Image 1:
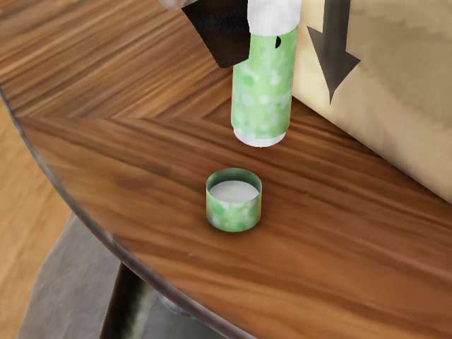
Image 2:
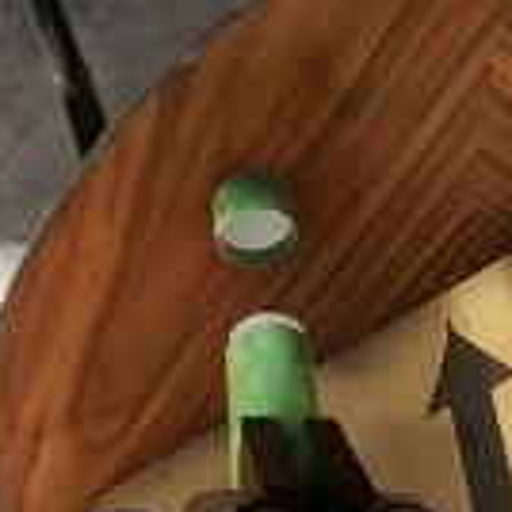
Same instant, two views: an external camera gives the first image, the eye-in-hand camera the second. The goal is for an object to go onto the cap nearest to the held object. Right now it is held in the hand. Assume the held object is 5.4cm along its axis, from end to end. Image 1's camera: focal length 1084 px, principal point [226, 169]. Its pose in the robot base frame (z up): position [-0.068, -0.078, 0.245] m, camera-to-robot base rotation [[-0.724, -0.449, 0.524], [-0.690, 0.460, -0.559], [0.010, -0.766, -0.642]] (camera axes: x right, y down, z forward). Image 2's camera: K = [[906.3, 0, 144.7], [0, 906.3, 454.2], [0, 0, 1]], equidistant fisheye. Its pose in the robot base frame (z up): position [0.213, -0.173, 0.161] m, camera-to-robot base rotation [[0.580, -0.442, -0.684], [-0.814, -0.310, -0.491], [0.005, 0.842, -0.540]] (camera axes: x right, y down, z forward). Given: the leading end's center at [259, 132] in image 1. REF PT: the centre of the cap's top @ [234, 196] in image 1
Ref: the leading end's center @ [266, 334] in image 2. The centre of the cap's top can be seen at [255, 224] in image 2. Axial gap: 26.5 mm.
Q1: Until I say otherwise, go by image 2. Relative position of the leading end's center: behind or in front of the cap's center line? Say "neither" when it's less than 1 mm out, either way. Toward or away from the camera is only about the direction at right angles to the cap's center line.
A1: behind
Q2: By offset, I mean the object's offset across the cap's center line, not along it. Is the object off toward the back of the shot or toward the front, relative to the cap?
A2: Toward the back
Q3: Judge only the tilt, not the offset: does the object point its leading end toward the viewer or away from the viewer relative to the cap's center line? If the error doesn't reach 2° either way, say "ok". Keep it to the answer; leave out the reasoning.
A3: ok
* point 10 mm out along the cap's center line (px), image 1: [234, 172]
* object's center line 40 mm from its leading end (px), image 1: [265, 25]
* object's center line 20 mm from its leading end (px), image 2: [274, 411]
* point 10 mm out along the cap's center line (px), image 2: [258, 255]
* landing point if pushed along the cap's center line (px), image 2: [256, 248]
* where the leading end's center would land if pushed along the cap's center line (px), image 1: [257, 196]
